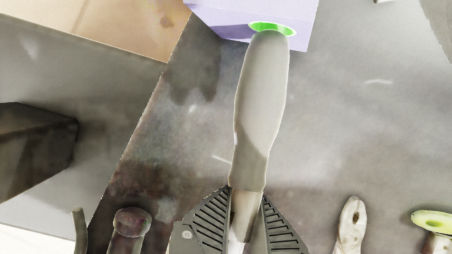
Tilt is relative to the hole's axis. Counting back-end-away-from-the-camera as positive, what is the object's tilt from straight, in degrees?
-13 degrees
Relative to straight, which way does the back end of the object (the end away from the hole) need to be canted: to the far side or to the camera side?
Far side
